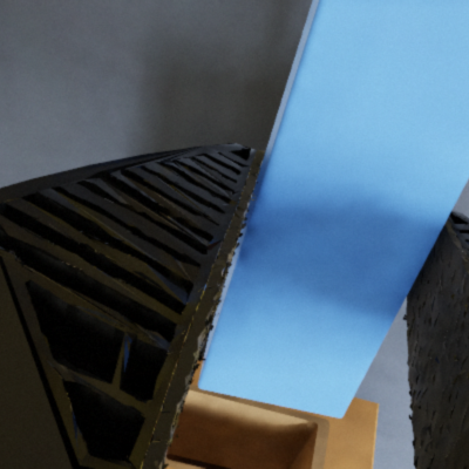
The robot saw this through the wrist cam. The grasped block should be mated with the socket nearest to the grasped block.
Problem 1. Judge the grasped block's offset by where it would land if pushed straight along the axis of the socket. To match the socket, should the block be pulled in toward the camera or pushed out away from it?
Pulled in

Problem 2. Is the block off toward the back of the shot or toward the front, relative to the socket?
Toward the back

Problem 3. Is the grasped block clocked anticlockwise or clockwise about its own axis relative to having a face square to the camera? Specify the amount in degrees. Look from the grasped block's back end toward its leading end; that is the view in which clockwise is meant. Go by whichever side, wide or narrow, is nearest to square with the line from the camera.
anticlockwise, 12.4°

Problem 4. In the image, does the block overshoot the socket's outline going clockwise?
No.

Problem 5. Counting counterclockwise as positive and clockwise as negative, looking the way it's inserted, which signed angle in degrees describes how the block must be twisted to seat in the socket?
-3.1°

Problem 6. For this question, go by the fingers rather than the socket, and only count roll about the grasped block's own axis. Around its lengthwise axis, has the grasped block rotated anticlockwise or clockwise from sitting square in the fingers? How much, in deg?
anticlockwise, 1.3°

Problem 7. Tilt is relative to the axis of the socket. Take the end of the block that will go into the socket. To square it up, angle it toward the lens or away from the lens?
Away from the lens

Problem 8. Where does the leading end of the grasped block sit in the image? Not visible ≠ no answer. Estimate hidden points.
(274, 377)

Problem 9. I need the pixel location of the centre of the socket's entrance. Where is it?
(245, 439)

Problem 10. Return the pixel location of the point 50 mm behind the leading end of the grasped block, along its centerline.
(358, 170)

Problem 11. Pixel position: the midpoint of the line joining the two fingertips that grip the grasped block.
(339, 196)

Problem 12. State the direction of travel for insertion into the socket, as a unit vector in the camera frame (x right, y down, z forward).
[-0.32, 0.62, 0.72]

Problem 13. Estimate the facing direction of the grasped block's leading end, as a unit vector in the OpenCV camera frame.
[-0.33, 0.76, 0.56]

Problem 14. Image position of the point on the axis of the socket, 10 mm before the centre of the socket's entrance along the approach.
(255, 420)

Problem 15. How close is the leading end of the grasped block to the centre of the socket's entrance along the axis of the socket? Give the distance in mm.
20 mm

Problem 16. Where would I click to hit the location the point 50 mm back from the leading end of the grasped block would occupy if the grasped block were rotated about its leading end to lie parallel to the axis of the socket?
(354, 215)

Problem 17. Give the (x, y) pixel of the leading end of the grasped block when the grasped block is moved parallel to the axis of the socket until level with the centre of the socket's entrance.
(253, 419)
